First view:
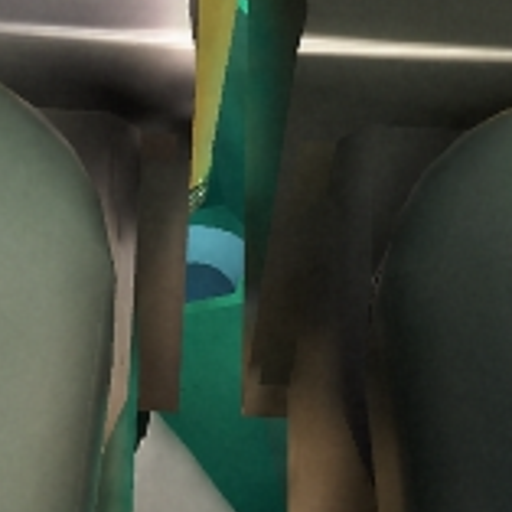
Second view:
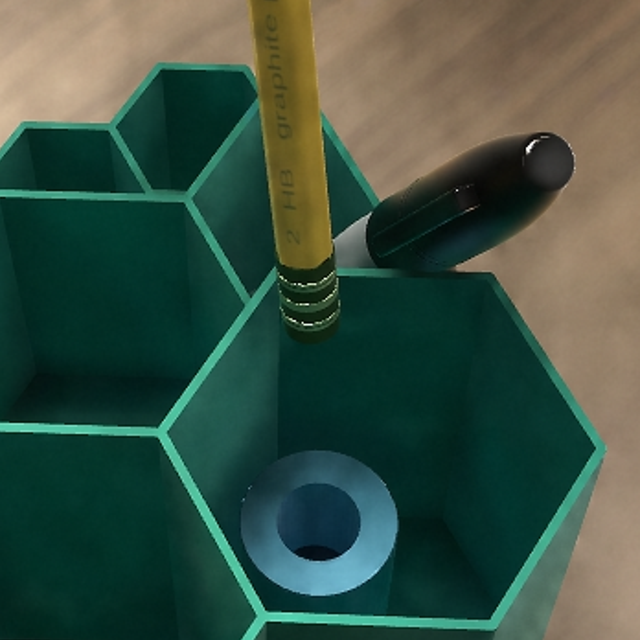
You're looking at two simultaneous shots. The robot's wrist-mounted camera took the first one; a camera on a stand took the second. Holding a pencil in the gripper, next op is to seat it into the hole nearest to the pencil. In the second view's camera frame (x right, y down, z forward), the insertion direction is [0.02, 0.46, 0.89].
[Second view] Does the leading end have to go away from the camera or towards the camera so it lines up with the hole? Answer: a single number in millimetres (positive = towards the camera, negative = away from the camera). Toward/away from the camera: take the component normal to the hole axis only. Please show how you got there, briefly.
The second view: leading end at [312, 324], hole at [318, 521]
The first view: leading end at [172, 187], hole at [192, 305]
Let g be the gap along the axis, d the offset away from the second view's camera, and s the offset to the right in the second view
s ≈ -2.3 mm
In the second view it looks 26.3 mm out along the axis: 0.38 g + 0.92 d + 0.01 s = 26.3
In the first view it looks 13.4 mm out along the axis: 0.37 g - 0.92 d + 0.11 s = 13.4
Solving: g = 53.3 mm, d = 6.6 mm
Answer: 6.6
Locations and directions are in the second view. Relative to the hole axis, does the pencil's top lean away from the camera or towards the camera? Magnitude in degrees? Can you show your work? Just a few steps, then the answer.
If it were straight, the pencil would be seen about 28° from end-on
It's seen about 42° from end-on
Its top leans 42 - 28 = 14° away from the camera, so its leading end points towards the camera
Answer: 14 degrees away
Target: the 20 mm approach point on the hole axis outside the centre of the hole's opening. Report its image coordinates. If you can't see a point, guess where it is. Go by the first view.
[176, 250]
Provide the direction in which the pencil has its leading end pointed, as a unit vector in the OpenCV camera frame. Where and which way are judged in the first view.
[-0.01, 0.36, 0.93]
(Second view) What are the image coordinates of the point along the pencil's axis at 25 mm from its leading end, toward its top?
[298, 193]
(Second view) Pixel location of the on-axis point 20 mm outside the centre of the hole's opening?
[321, 469]
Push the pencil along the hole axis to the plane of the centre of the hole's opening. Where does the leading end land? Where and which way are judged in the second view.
[305, 482]
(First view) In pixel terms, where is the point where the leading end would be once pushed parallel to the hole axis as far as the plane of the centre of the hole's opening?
[215, 346]
